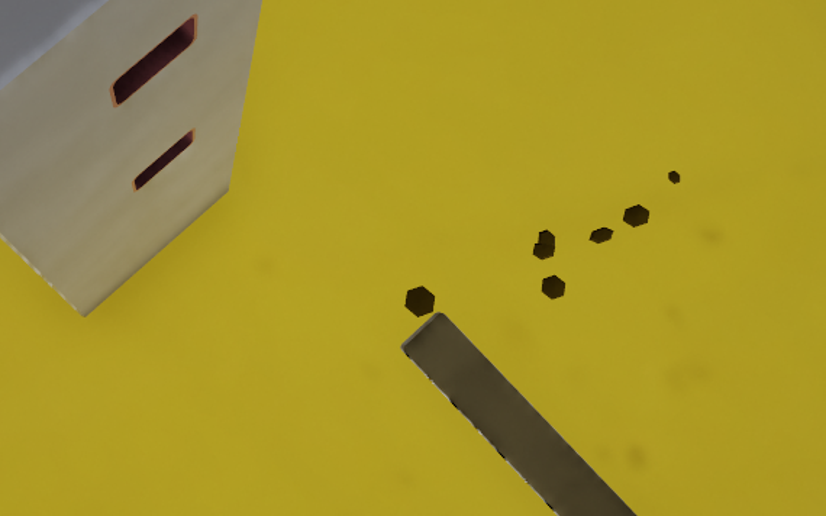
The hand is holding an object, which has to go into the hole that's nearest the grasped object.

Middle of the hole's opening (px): (163, 160)
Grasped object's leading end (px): (420, 329)
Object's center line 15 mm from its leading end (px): (515, 429)
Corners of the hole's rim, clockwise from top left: (133, 179), (192, 128), (192, 142), (136, 191)
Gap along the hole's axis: 34.8 mm
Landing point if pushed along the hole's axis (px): (212, 110)
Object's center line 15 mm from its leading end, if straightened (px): (517, 431)

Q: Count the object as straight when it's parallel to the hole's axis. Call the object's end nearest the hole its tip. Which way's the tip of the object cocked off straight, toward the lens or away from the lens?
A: Toward

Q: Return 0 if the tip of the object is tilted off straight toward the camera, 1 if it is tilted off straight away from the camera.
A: 0

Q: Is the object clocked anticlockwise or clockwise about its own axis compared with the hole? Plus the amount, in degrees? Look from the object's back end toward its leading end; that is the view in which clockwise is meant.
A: Anticlockwise, 9°

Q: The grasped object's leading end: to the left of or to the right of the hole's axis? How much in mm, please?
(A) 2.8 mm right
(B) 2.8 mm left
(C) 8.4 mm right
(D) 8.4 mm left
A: C

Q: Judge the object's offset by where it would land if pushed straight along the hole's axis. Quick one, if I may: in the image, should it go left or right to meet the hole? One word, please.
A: left

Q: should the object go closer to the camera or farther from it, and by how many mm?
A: farther from the camera, 2.0 mm

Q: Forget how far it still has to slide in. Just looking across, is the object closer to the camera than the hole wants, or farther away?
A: closer
